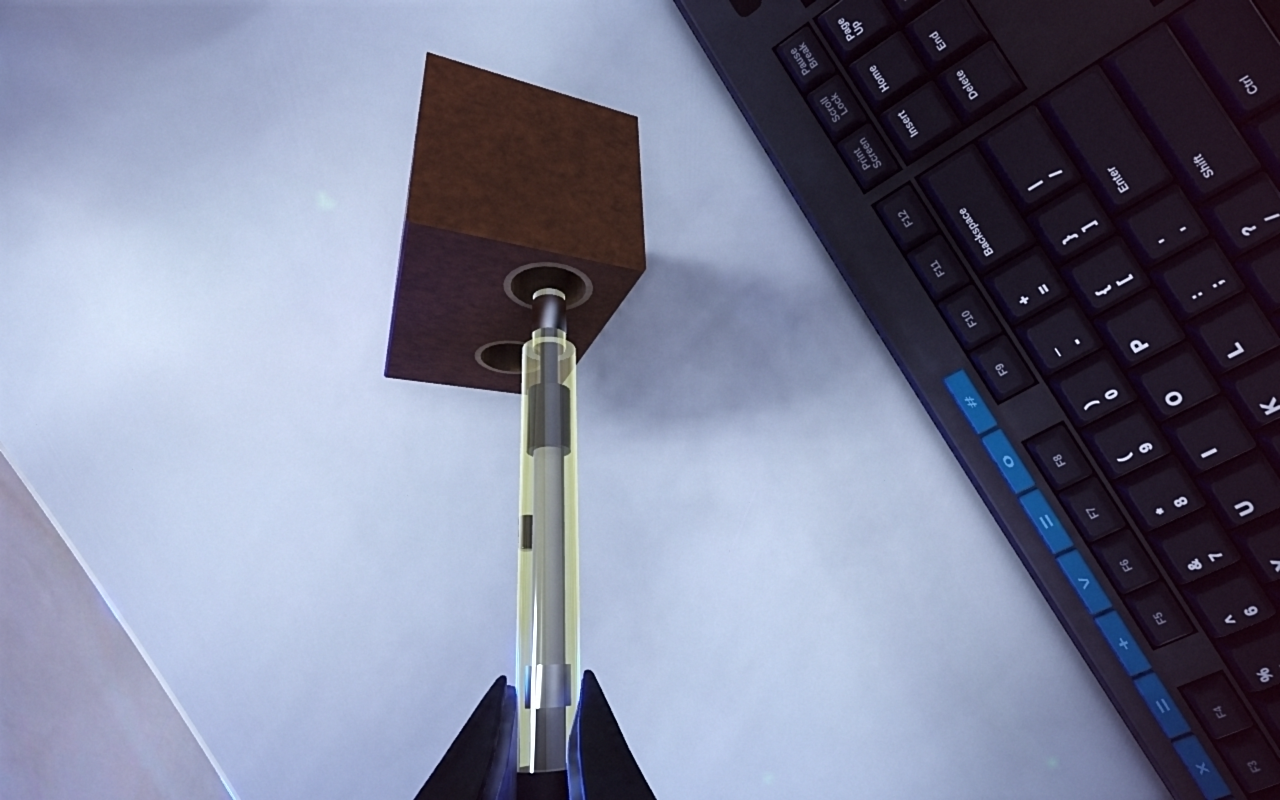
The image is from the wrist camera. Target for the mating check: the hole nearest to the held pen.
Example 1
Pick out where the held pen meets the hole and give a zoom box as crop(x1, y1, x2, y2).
crop(450, 230, 660, 440)
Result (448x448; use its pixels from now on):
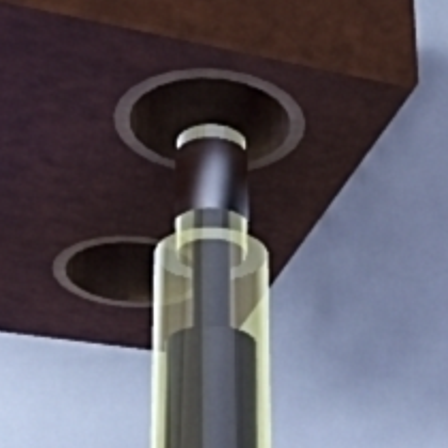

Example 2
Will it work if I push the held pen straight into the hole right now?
Yes. It's lined up and straight, so slide it straight in.

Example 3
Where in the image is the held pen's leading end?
(211, 143)

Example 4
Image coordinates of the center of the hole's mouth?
(210, 124)

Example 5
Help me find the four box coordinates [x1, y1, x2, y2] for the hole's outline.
[128, 77, 290, 166]

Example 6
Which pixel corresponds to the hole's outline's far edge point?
(209, 166)

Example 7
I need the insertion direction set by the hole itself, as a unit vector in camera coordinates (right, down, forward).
[-0.04, -0.92, 0.39]

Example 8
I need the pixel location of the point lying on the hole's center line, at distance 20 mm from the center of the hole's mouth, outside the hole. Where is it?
(207, 326)

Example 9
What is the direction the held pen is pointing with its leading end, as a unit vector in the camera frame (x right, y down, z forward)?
[-0.05, -0.92, 0.40]

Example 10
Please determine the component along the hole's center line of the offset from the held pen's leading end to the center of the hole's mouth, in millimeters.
2.1

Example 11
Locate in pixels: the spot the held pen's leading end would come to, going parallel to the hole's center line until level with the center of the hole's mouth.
(212, 123)
